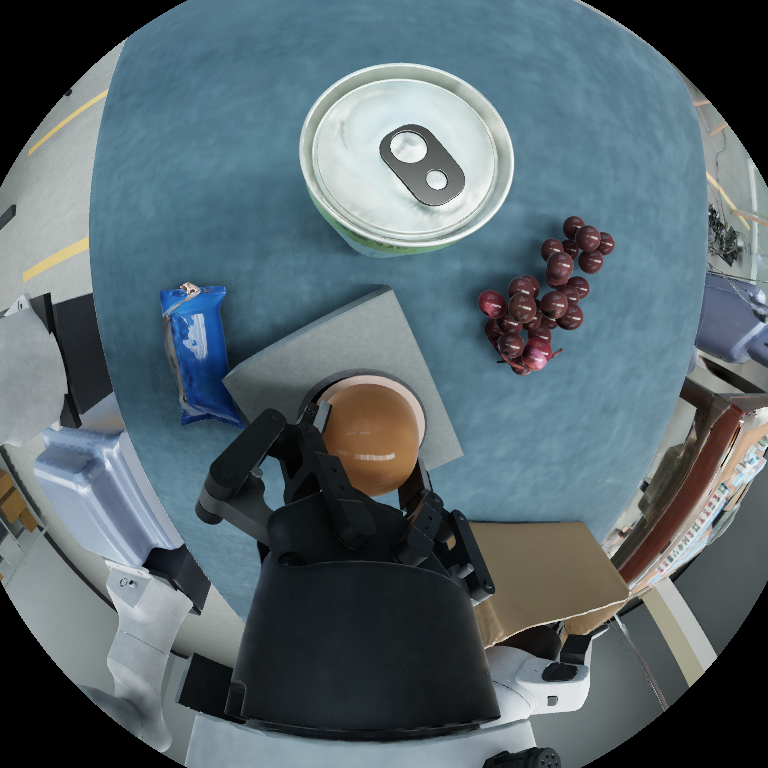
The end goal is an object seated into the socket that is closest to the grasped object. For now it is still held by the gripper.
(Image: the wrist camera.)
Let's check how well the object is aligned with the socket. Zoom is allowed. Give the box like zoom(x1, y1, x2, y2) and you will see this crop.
zoom(220, 290, 480, 550)
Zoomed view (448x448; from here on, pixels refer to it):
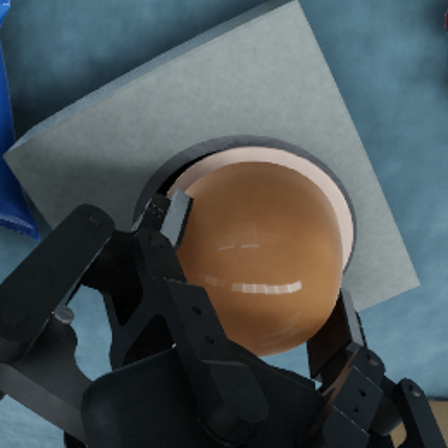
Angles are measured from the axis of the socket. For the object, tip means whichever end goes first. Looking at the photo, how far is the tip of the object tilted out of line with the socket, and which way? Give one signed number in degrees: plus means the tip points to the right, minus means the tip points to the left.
1.5°
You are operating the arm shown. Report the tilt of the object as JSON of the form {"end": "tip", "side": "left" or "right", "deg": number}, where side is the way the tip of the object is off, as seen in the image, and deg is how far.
{"end": "tip", "side": "right", "deg": 1.5}
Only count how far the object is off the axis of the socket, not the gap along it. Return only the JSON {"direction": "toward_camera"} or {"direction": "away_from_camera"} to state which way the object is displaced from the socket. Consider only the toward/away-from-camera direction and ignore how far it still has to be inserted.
{"direction": "toward_camera"}
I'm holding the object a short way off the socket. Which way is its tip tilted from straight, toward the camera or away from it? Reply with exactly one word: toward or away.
away
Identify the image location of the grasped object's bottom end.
(254, 238)
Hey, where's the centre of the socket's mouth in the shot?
(244, 241)
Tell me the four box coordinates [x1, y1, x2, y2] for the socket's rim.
[144, 147, 344, 317]
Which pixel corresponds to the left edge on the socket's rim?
(144, 241)
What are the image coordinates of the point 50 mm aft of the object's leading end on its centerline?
(253, 313)
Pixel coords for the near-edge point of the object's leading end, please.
(254, 145)
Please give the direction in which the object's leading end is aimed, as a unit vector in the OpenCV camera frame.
[-0.04, -0.36, 0.93]
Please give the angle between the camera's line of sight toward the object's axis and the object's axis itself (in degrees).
29.6°
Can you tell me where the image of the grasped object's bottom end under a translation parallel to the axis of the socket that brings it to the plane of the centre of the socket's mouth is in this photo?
(254, 233)
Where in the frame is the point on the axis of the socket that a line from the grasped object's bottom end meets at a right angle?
(244, 246)
